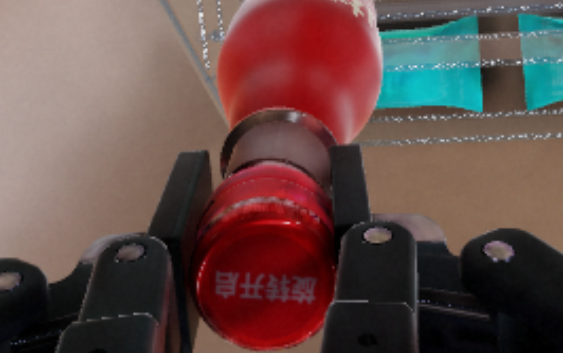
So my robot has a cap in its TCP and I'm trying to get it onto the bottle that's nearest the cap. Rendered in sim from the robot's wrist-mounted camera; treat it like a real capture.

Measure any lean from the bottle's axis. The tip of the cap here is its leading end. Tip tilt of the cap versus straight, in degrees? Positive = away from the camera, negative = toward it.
+5°
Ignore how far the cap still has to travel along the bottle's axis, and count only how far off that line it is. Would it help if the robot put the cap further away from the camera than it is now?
No
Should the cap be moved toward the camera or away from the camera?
toward the camera
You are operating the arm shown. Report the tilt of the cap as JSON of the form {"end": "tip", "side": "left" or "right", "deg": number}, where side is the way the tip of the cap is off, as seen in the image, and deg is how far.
{"end": "tip", "side": "left", "deg": 4}
